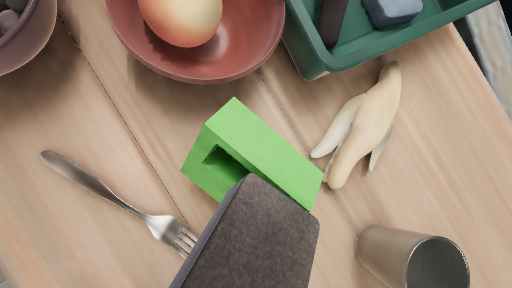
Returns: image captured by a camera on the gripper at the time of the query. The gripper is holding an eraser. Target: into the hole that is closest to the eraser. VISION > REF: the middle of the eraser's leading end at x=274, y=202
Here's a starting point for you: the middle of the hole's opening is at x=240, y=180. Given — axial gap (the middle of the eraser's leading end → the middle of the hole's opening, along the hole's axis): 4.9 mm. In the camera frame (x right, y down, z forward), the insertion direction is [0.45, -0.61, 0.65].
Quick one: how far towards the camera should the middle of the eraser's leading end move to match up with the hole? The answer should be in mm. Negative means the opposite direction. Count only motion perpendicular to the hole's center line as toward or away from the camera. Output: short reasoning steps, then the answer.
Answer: Leading end at x=274, y=202, hole at x=240, y=180
Gap along the axis ≈ 4.9 mm
Pushed straight in, it lands at x=277, y=195
Its miss has a component of 6.8 px towards the camera
Scale that way ≈ 0.82 px/mm
Offset = 6.8 / 0.82 = 8.3 mm
=> -8.3

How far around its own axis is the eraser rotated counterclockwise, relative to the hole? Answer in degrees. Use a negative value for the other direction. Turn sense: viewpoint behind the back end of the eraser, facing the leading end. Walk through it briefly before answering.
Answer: Across its leading end, its midline runs from x=242, y=179 to x=304, y=224
Matched to the hole, that would run from x=242, y=179 to x=304, y=224
So it's rolled about 0°
=> 0

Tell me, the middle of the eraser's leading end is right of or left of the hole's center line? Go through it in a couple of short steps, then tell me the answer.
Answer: Leading end at x=274, y=202, hole at x=240, y=180
Gap along the axis ≈ 4.9 mm
Pushed straight in, it lands at x=277, y=195
Its miss has a component of 39.6 px right
Scale that way ≈ 1.58 px/mm
Offset = 39.6 / 1.58 = 25.1 mm
=> right

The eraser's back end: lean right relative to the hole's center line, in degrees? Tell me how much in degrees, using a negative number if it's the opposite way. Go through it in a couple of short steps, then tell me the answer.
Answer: Leading end at x=274, y=202
30 mm back along its center line: x=254, y=250
If it were straight, that would be at x=250, y=248
The difference has a component of 4.3 px right
At about 2.01 px/mm, that's 4.3 / 2.01 = 2.1 mm
Its back end leans asin(2.1 / 30) = 4° that way, so its leading end points left
=> 4

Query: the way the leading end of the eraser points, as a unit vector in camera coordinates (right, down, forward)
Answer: [0.39, -0.64, 0.66]

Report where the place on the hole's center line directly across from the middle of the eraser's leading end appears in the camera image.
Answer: x=236, y=186
